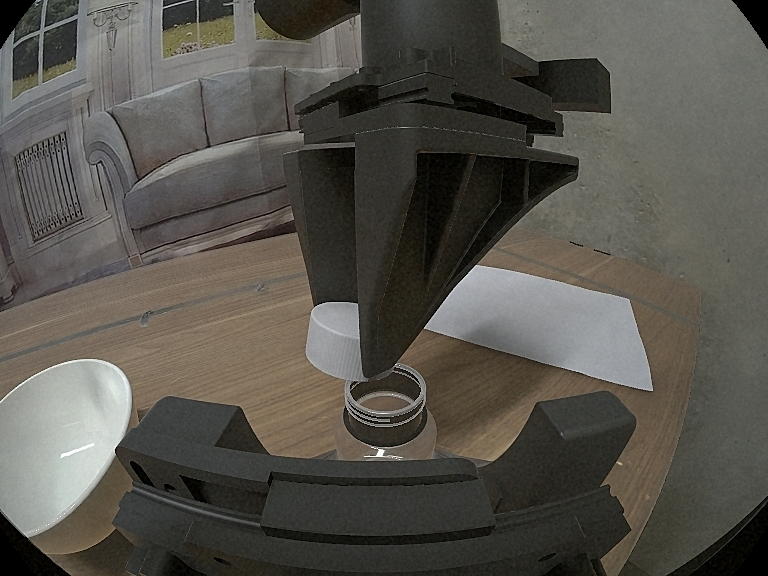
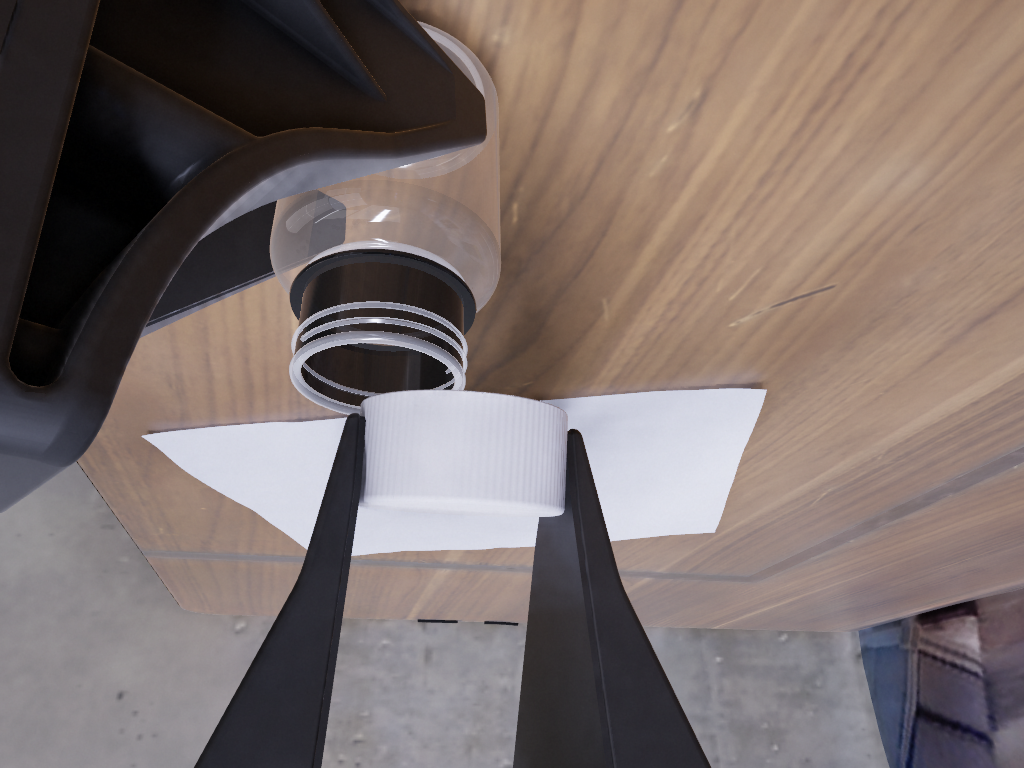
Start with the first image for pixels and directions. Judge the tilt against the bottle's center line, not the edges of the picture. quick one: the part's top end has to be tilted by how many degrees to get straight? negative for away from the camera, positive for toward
+8°
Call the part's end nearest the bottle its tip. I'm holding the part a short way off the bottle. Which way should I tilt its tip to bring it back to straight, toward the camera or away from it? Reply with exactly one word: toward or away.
away
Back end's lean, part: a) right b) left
a
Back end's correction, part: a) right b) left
b
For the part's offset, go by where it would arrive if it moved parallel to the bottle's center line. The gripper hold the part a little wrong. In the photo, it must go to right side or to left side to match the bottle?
Right side
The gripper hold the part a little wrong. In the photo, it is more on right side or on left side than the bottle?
Left side
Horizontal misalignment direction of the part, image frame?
left
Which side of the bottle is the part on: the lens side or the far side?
the far side
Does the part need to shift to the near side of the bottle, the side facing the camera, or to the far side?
near
